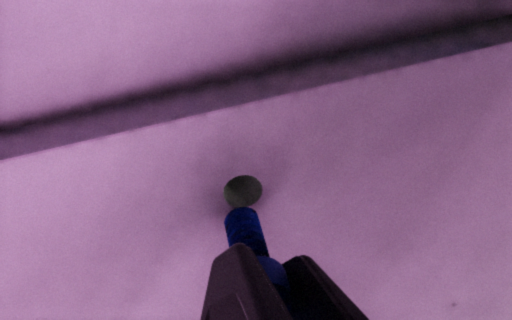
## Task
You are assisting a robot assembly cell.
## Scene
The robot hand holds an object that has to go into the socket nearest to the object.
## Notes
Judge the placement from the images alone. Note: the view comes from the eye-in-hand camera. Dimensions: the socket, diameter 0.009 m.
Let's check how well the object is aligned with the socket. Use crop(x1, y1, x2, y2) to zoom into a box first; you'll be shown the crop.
crop(180, 160, 290, 270)
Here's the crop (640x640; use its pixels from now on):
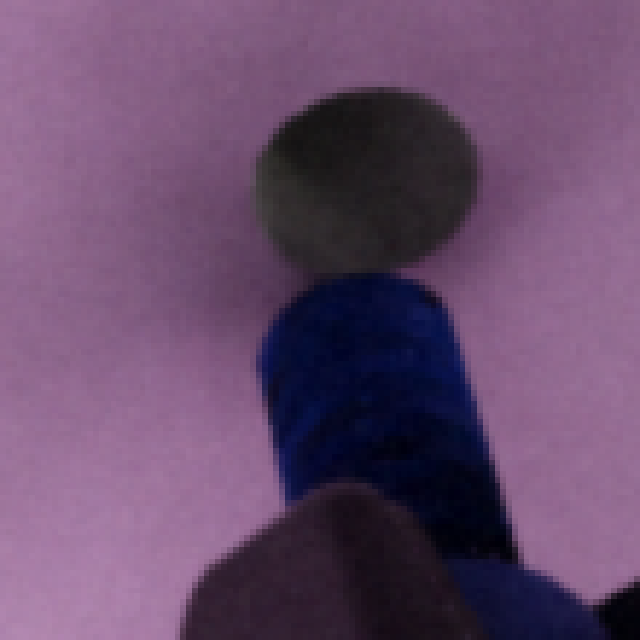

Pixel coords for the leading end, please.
(355, 346)

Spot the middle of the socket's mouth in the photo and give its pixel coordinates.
(367, 186)

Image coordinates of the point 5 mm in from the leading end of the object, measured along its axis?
(373, 424)

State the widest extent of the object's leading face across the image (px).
202

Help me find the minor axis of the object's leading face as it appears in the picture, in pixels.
157

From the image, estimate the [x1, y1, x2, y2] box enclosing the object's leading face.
[254, 264, 455, 426]

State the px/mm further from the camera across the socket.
19.8

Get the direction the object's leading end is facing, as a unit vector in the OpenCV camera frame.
[-0.16, -0.53, 0.83]

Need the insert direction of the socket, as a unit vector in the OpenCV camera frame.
[-0.17, -0.53, 0.83]

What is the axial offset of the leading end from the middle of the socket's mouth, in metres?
0.003

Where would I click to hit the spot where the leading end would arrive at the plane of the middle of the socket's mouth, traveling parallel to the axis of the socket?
(343, 295)

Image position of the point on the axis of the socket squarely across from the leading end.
(380, 237)

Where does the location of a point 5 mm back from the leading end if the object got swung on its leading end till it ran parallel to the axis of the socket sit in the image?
(374, 424)

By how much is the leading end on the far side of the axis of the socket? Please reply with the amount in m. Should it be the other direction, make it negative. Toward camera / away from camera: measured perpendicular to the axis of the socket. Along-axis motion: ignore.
0.005

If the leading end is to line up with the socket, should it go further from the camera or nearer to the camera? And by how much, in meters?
0.005 m nearer

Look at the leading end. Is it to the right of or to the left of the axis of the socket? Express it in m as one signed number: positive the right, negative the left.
-0.002

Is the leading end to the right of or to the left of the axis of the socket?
Left
